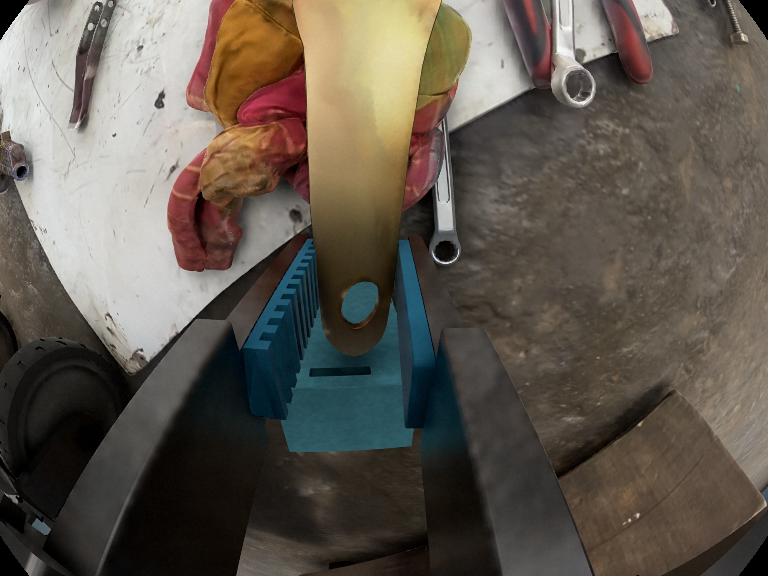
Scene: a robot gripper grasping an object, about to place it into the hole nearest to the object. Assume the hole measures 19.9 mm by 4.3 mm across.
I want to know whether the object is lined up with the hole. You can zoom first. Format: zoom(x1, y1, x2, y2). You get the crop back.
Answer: zoom(160, 120, 490, 450)
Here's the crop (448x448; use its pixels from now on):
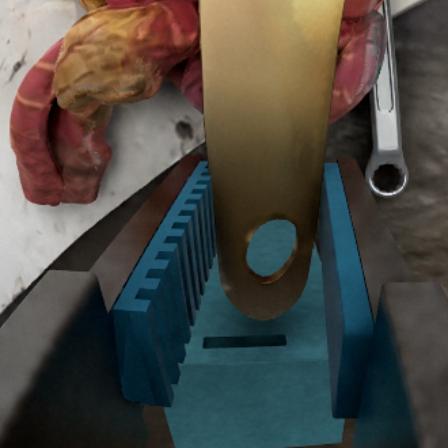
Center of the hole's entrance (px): [244, 341]
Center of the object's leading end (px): [264, 317]
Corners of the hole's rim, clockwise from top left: [203, 337], [285, 334], [286, 345], [202, 348]
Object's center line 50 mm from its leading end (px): [264, 83]
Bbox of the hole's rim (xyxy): [202, 334, 286, 348]
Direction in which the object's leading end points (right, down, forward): [-0.04, 0.90, 0.44]
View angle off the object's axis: 52°
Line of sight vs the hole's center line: 51°
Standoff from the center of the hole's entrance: 9.0 mm
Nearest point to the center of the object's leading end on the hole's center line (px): [242, 311]
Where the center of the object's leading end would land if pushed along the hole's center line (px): [265, 348]
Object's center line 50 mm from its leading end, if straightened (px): [261, 82]
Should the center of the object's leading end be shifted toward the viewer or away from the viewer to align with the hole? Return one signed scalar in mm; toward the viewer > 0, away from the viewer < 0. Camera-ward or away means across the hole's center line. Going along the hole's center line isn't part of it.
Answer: -2.7
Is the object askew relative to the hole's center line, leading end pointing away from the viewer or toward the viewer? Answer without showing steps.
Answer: Away
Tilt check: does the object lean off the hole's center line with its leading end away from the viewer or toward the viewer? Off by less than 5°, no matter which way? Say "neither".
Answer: neither
